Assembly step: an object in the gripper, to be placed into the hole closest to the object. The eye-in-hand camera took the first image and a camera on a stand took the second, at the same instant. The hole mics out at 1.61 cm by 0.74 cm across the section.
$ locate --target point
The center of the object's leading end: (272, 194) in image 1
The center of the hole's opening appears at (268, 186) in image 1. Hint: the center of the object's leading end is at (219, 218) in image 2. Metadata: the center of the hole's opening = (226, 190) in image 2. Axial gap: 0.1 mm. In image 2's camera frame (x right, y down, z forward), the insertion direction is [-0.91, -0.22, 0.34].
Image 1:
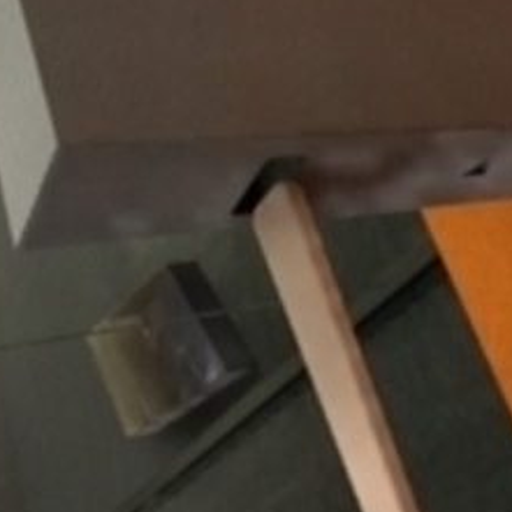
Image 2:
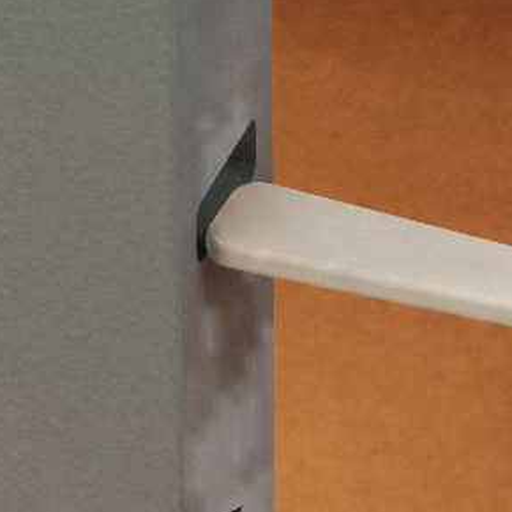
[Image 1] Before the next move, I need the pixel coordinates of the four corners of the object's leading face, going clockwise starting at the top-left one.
(279, 175), (295, 175), (264, 212), (249, 213)
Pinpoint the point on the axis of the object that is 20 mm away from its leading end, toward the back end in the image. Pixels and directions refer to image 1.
(315, 311)
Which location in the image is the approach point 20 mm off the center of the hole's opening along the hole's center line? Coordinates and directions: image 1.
(315, 303)
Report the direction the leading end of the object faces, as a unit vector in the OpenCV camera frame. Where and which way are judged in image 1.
[-0.31, -0.80, 0.51]
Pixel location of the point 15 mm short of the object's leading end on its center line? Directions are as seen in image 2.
(362, 252)
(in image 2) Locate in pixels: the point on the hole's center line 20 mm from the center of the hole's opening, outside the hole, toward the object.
(419, 236)
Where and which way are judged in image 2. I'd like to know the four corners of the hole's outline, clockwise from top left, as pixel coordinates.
(255, 113), (256, 172), (196, 268), (196, 209)
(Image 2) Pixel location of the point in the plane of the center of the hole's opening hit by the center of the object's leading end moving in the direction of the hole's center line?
(218, 218)
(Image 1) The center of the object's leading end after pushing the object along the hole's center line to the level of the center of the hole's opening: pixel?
(271, 193)
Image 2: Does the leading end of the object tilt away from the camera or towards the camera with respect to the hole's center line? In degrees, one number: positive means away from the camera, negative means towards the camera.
+1
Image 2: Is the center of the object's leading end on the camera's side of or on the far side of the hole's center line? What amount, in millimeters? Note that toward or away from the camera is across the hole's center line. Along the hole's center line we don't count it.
1 mm to the camera's side
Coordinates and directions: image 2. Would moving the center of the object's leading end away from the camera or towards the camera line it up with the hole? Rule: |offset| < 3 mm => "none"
none
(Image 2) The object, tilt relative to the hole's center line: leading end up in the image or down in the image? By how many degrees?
0°
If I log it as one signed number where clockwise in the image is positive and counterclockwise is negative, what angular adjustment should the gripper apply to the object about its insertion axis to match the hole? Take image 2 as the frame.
-3°
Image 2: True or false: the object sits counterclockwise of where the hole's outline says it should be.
False.
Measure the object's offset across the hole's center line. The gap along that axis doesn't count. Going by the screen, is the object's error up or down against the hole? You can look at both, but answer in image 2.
The error is down on the screen.
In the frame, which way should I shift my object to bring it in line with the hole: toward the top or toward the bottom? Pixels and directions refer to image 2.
top
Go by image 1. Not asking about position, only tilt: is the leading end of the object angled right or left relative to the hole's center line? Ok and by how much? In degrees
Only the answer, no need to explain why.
1° right
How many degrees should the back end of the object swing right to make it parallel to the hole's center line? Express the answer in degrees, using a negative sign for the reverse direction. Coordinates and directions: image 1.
+1
